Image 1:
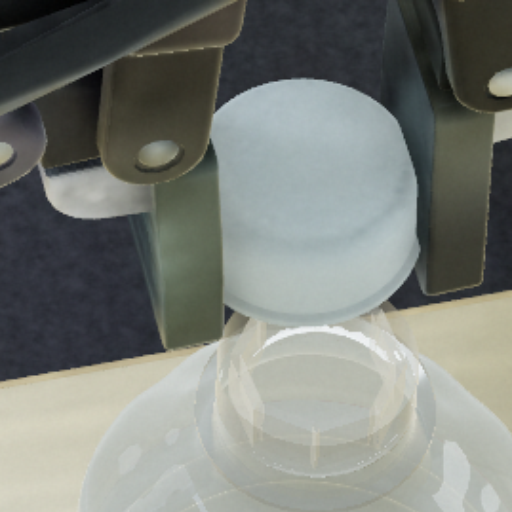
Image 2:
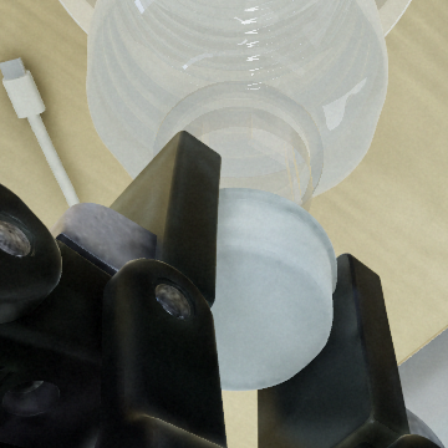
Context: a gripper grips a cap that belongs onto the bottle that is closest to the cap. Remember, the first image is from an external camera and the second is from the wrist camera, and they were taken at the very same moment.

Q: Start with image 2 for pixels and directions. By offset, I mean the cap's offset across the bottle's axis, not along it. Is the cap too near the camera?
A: Yes

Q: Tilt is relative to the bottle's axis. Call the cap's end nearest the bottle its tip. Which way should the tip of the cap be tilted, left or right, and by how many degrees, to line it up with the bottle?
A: Left, 2 degrees
